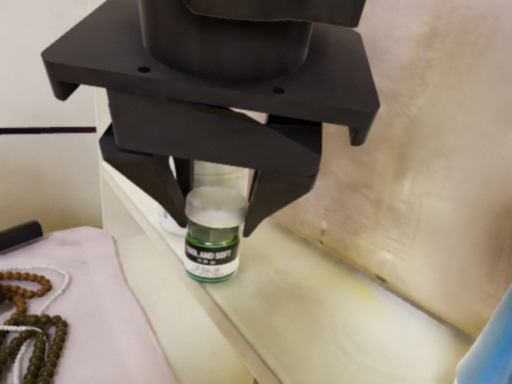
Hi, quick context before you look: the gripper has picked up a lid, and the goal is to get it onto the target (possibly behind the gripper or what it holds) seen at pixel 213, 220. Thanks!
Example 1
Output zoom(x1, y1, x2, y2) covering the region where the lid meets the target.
zoom(170, 180, 270, 280)
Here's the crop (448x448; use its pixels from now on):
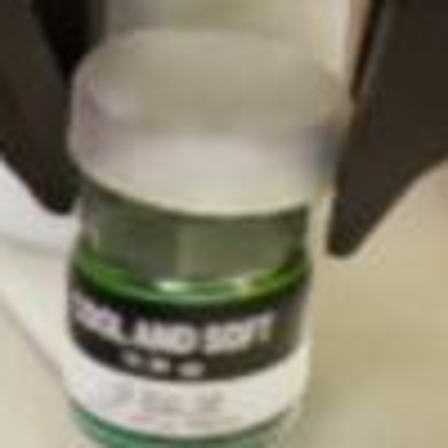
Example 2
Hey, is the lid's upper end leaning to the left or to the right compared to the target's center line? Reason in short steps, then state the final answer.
Lower end at (208, 150)
10 mm back along its center line: (216, 72)
If it were straight, that would be at (212, 70)
The difference has a component of 4.3 px to the right
At about 8.71 px/mm, that's 4.3 / 8.71 = 0.5 mm
Its upper end leans asin(0.5 / 10) = 3° that way, so its lower end points to the left
Answer: right
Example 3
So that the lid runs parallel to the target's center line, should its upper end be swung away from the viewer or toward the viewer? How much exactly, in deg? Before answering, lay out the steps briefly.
Lower end at (208, 150)
10 mm back along its center line: (216, 72)
If it were straight, that would be at (212, 70)
The difference has a component of 2.2 px toward the viewer
At about 2.78 px/mm, that's 2.2 / 2.78 = 0.8 mm
Its upper end leans asin(0.8 / 10) = 5° that way, so its lower end points away from the viewer
Answer: away, 5°
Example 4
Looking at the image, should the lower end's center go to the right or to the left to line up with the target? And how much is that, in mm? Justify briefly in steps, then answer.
Lower end at (208, 150), target at (195, 179)
Gap along the axis ≈ 4.3 mm
Pushed straight on, it lands at (206, 183)
Its miss has a component of 11.1 px to the right
Scale that way ≈ 8.47 px/mm
Offset = 11.1 / 8.47 = 1.3 mm
Answer: left, 1.3 mm
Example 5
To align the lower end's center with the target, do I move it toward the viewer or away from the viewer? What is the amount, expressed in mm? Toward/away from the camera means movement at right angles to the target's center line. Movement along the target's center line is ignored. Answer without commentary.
away, 1.3 mm
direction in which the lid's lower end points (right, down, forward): [-0.14, 0.92, 0.37]
